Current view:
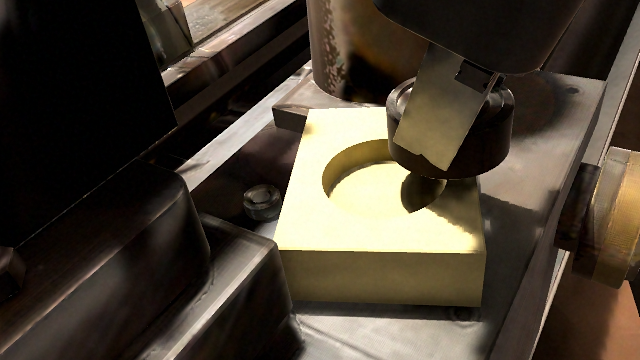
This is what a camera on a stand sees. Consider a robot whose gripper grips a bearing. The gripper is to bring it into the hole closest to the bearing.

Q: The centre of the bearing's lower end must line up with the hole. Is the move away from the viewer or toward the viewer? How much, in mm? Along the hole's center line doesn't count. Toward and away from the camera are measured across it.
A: toward, 7.8 mm

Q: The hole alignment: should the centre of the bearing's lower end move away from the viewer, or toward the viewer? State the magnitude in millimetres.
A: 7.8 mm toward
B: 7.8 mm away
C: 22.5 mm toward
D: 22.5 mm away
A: A

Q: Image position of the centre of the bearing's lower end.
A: (447,144)

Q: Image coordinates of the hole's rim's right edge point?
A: (447,174)

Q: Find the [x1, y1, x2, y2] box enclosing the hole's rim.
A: [321, 138, 447, 217]

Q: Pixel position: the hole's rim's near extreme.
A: (380,218)

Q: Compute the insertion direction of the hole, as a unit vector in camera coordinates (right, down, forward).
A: [0.12, 0.77, 0.63]

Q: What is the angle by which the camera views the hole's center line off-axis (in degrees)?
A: 51°

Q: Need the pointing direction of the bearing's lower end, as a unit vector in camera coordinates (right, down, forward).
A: [0.13, 0.77, 0.62]

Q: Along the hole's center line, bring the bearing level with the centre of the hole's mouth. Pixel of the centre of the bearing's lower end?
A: (446,162)
